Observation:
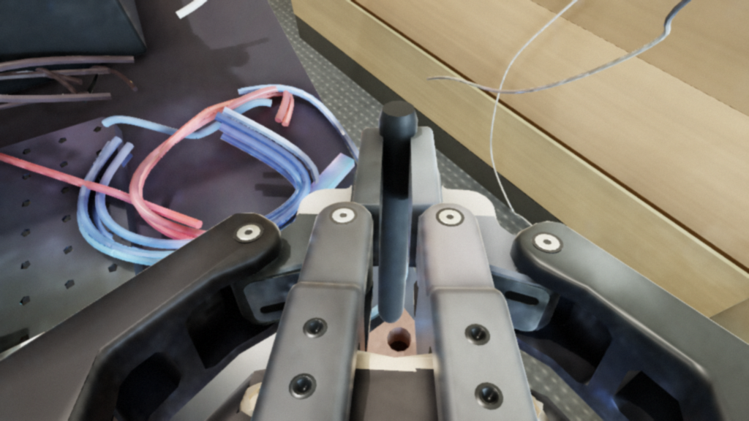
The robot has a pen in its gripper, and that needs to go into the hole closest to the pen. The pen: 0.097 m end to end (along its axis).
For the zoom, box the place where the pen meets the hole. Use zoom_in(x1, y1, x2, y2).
zoom_in(320, 230, 450, 360)
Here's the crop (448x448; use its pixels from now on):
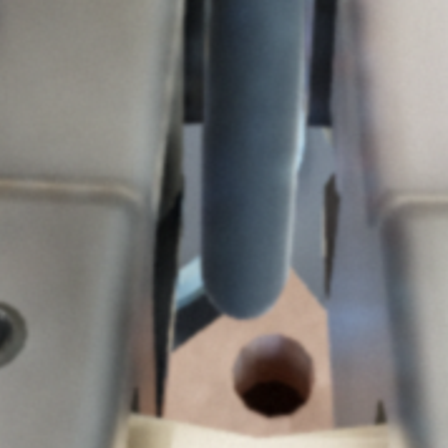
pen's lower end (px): [243, 289]
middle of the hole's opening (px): [273, 374]
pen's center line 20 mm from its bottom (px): [247, 189]
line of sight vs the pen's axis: 34 deg
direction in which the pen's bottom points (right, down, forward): [0.00, 0.74, 0.68]
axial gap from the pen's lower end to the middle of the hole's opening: 30.2 mm
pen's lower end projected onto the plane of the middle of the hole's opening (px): [244, 358]
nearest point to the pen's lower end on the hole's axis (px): [276, 308]

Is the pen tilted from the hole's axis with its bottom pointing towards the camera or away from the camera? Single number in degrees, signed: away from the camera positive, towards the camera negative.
-16

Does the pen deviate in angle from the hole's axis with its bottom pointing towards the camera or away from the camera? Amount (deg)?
16 deg towards

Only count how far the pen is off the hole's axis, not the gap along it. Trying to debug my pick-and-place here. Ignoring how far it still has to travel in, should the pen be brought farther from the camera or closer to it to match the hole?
Closer

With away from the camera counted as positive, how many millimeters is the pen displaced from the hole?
2.2 mm
